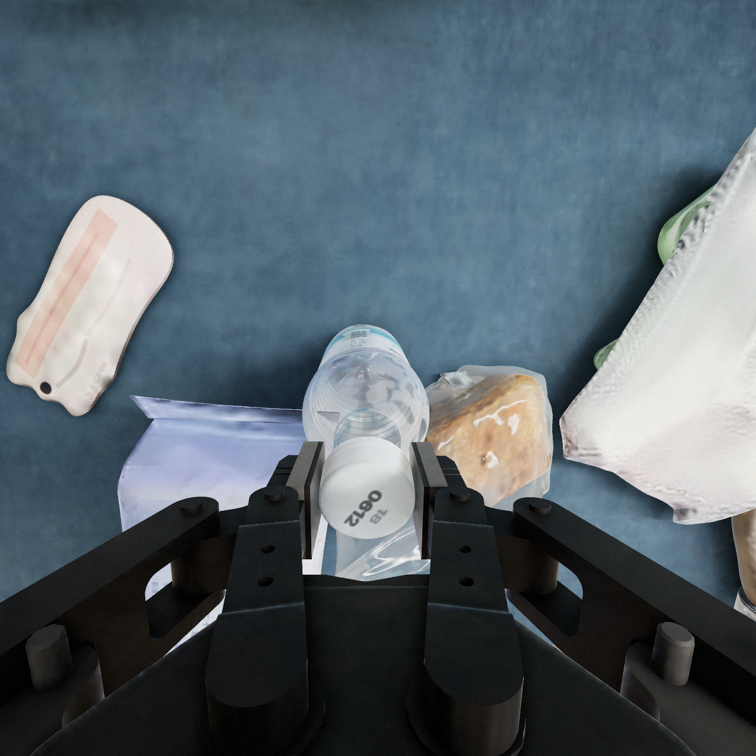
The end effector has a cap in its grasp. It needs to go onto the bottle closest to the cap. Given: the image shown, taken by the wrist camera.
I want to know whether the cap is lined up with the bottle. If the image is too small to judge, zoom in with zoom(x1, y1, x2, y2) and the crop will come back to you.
zoom(260, 380, 410, 530)
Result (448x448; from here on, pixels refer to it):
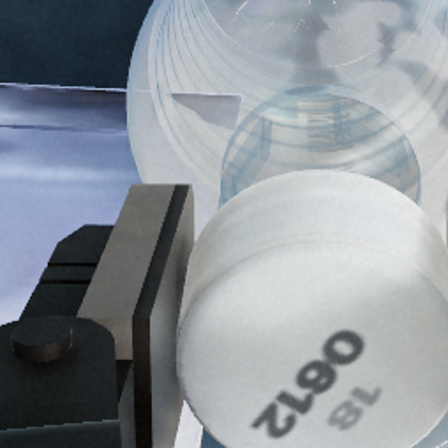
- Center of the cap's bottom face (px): [319, 278]
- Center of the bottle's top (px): [322, 230]
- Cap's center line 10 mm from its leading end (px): [320, 333]
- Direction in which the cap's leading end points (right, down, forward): [-0.02, -0.40, 0.92]
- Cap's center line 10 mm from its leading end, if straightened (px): [321, 320]
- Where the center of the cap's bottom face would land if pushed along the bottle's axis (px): [319, 256]
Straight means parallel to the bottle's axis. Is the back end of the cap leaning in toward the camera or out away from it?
away
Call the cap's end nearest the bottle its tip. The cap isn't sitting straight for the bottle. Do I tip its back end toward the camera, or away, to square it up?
Toward
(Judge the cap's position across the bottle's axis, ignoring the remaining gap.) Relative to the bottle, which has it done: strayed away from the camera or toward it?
away
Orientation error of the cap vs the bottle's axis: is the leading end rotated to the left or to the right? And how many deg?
Right, 1°
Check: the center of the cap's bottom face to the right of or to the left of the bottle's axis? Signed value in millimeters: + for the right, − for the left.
-0.5
